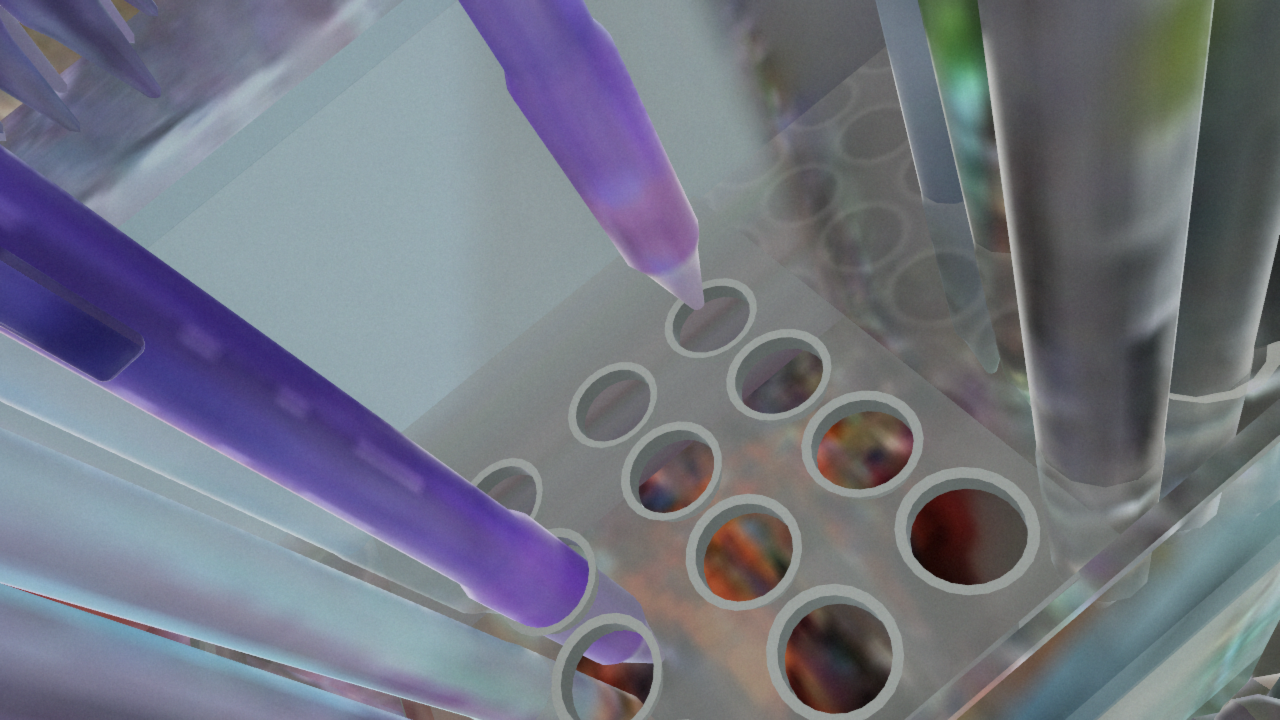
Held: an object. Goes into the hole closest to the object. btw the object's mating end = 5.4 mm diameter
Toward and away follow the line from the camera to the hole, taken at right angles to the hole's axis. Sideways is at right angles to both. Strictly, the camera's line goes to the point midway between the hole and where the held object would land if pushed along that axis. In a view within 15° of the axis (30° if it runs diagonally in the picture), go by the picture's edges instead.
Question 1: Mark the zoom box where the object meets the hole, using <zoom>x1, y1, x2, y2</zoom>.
<zoom>550, 130, 800, 380</zoom>
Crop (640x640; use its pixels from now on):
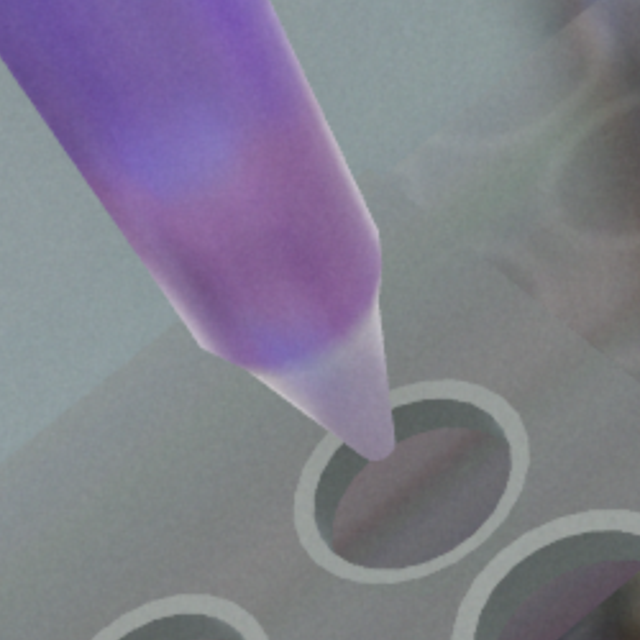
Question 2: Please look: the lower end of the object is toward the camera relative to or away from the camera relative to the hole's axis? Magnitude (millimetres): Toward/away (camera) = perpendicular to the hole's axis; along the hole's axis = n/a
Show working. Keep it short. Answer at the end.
Leading end at (383, 455), hole at (408, 478)
Gap along the axis ≈ 1.1 mm
Pushed straight in, it lands at (390, 467)
Its miss has a component of 19.4 px away from the camera
Scale that way ≈ 13.16 px/mm
Offset = 19.4 / 13.16 = 1.5 mm
=> Away, 1.5 mm
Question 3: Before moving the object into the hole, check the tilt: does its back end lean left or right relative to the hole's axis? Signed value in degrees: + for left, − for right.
-1
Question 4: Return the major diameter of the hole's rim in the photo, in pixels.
211 px
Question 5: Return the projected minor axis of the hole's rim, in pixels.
153 px
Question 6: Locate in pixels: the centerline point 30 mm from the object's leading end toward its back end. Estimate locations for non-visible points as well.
(166, 80)
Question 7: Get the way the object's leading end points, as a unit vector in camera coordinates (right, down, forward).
[0.37, 0.49, 0.79]
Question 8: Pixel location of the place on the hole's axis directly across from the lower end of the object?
(401, 467)
